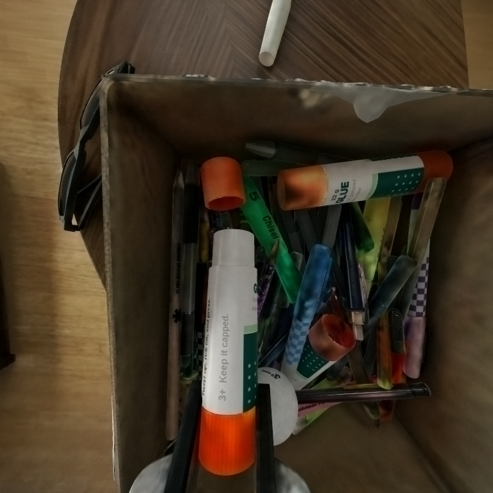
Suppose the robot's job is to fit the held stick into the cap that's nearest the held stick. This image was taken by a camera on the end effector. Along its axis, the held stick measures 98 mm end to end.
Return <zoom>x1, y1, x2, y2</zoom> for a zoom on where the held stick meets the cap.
<zoom>100, 150, 400, 450</zoom>
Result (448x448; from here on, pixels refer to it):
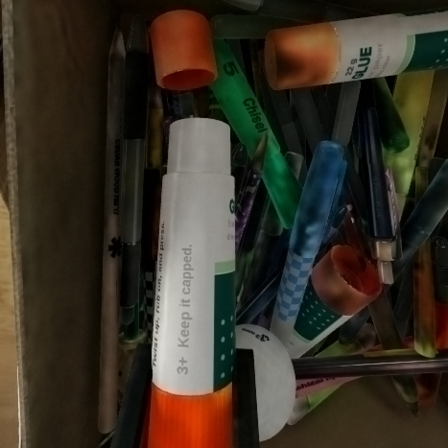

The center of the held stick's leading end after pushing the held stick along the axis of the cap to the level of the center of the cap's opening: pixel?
[191, 71]

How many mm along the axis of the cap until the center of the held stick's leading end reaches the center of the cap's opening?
23.5 mm

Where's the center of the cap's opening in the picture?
[187, 80]

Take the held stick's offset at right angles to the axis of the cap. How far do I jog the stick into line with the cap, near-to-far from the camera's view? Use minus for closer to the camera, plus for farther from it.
+10.0 mm

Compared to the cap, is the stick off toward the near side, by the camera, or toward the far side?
Toward the near side, 10.0 mm.

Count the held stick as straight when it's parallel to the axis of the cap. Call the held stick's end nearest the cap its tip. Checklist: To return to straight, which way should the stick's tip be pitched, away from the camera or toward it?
The tip should be pitched 9° toward the camera.

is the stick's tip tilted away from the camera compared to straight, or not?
yes

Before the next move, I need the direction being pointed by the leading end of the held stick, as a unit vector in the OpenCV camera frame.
[0.01, -0.96, 0.27]

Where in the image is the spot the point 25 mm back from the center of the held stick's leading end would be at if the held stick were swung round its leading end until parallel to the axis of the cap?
[210, 192]

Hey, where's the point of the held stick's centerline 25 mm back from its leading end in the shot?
[198, 193]

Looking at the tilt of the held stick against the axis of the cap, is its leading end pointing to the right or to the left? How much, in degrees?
right, 10°
